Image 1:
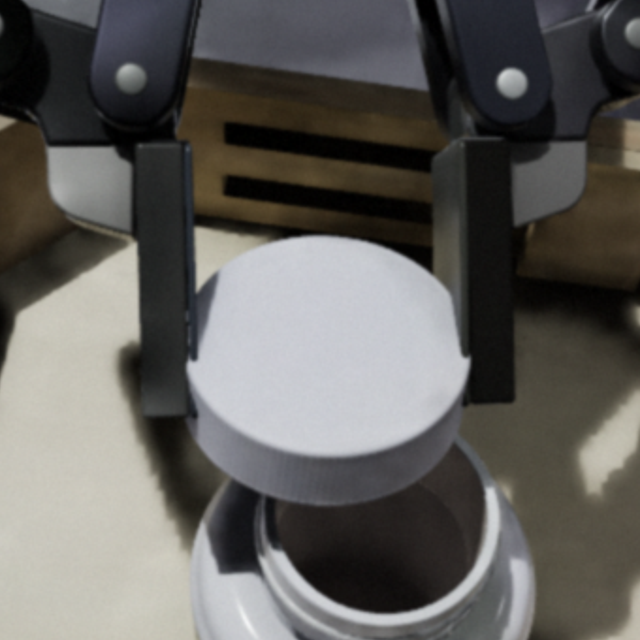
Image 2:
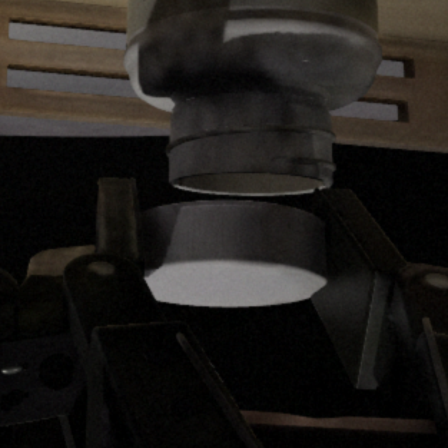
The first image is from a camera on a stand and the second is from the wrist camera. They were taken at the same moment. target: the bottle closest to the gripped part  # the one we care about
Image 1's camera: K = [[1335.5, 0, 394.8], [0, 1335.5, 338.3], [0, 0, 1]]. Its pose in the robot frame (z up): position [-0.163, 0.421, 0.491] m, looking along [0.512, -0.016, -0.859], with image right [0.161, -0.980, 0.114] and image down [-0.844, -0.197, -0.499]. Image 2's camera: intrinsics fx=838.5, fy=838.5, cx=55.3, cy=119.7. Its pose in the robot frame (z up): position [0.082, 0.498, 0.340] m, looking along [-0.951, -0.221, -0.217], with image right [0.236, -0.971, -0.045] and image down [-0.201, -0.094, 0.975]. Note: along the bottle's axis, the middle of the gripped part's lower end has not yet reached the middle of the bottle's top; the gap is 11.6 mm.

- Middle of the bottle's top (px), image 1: (382, 509)
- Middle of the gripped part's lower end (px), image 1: (323, 389)
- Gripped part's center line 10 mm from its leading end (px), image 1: (327, 343)
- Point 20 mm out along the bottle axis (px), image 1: (398, 450)
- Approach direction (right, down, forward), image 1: [-0.11, 0.50, 0.86]
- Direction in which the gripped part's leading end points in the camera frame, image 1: [-0.09, 0.65, 0.75]
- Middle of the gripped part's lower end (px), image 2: (221, 230)
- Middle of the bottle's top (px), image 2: (249, 184)
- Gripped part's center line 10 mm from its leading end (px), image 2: (222, 280)
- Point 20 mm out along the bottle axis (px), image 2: (249, 277)
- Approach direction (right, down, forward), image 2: [0.05, -0.98, 0.22]
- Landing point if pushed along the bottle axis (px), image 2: (221, 173)
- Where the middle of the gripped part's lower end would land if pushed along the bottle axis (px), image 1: (318, 425)
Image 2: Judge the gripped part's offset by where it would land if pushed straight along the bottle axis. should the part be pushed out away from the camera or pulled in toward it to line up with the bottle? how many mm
pushed out away from the camera, 15.3 mm
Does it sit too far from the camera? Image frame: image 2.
No.
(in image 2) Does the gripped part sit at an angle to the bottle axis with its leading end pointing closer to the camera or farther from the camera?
Farther
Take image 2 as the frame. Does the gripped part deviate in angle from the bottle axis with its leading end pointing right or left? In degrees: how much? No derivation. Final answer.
Left, 2.0°
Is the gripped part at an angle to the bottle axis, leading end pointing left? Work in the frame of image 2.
Yes
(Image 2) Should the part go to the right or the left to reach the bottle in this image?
The right
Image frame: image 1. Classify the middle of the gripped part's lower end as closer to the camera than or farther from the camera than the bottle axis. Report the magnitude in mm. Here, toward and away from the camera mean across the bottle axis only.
Farther, 11.3 mm
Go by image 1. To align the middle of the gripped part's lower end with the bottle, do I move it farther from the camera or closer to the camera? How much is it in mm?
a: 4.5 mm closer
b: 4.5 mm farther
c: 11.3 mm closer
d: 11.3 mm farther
c
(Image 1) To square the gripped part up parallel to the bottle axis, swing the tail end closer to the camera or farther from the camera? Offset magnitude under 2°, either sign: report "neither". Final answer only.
Closer
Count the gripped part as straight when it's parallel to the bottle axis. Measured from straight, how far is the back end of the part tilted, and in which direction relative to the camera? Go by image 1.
10.3°, away from the camera
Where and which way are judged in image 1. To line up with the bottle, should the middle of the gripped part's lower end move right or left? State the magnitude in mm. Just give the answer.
Right, 11.7 mm
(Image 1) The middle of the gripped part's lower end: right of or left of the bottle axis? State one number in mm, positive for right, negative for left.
-11.7
